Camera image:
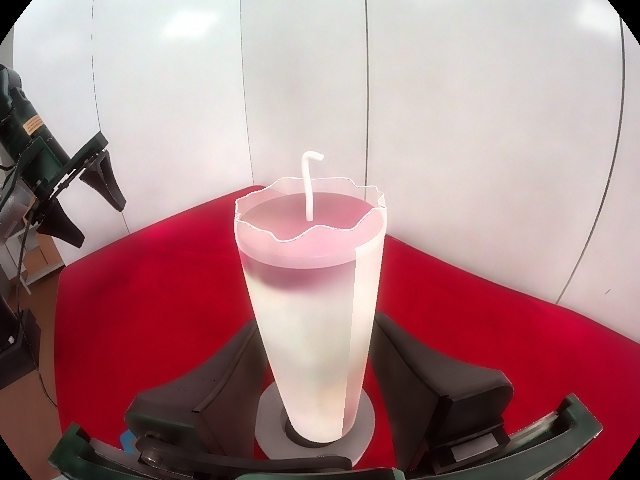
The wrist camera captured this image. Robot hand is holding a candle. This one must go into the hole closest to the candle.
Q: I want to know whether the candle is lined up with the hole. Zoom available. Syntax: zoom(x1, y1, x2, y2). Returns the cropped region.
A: zoom(160, 180, 460, 480)
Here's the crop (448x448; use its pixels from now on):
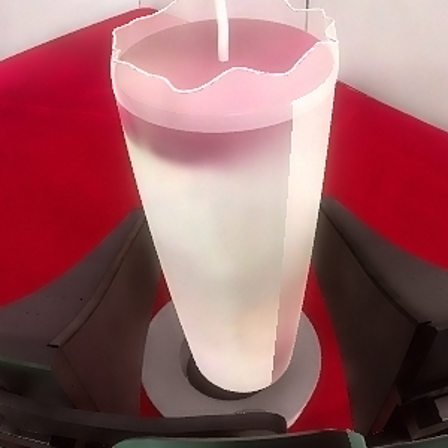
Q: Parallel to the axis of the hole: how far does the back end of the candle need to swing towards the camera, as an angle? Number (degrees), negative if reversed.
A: +2
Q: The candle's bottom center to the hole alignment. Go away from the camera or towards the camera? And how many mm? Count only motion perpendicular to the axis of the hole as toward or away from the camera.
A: towards, 2.5 mm
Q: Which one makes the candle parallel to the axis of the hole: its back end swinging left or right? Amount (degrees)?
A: 0°
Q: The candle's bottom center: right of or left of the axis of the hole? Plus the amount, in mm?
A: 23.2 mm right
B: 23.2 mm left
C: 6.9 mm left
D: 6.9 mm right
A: D
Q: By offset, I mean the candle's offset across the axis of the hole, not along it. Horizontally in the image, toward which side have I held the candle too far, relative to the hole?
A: The right.
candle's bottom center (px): (242, 348)
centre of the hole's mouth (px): (229, 354)
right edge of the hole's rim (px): (279, 349)
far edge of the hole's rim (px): (225, 312)
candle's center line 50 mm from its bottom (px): (239, 304)
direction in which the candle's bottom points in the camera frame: [0.03, 0.87, 0.50]
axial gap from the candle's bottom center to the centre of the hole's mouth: 0.8 mm
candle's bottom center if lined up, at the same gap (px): (229, 354)
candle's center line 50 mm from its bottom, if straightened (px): (239, 307)
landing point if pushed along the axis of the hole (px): (242, 349)
